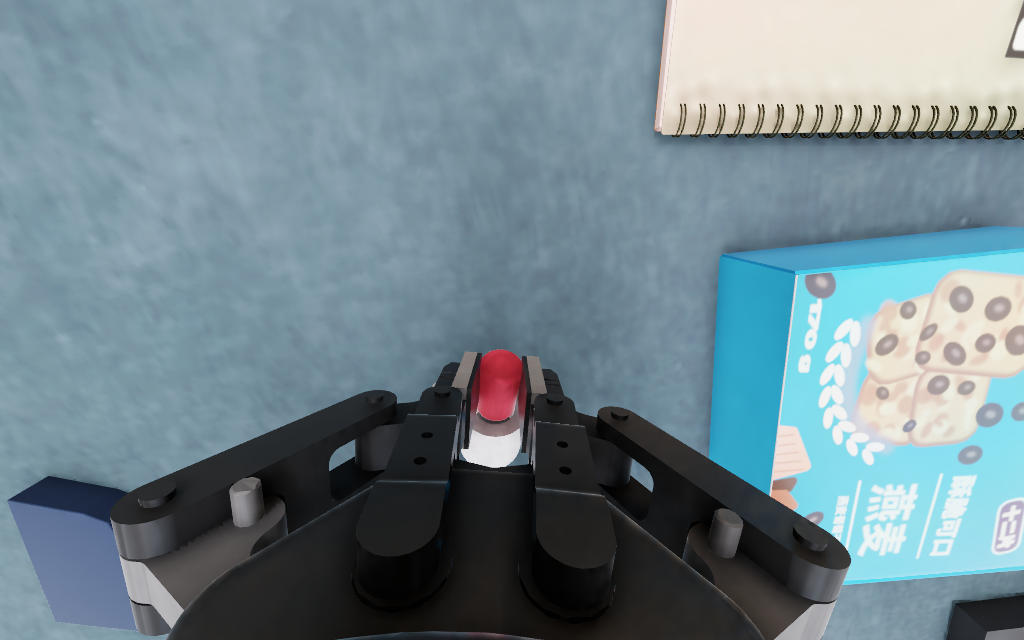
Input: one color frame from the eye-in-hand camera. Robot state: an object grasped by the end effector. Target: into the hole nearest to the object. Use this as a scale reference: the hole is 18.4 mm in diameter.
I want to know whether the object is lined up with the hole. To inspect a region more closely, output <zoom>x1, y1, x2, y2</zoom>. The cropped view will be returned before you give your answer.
<zoom>430, 340, 540, 450</zoom>
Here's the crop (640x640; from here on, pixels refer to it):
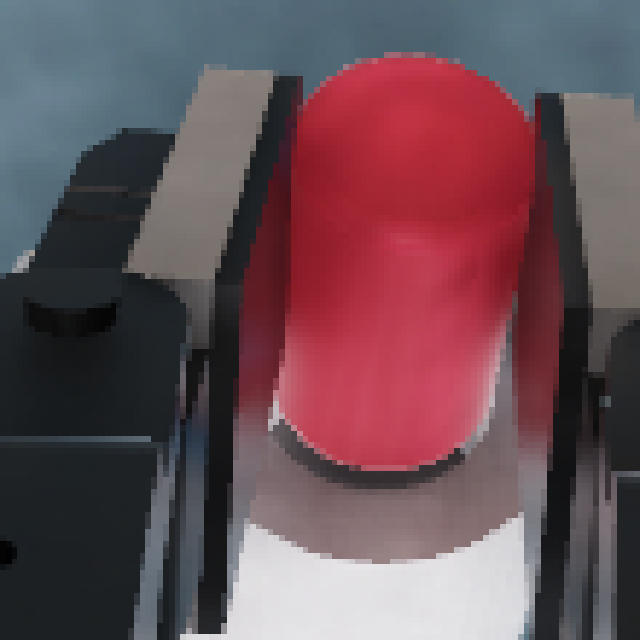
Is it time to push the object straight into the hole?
Yes. It's lined up and straight, so push it straight in.
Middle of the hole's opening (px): (375, 386)
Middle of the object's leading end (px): (380, 380)
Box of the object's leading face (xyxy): [268, 288, 492, 478]
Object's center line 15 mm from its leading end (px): (398, 263)
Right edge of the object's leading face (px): (492, 395)
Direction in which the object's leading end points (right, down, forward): [-0.12, 0.73, 0.68]
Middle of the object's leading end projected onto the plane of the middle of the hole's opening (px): (379, 388)
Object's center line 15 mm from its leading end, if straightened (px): (397, 262)
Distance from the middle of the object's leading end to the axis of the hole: 0.03 cm
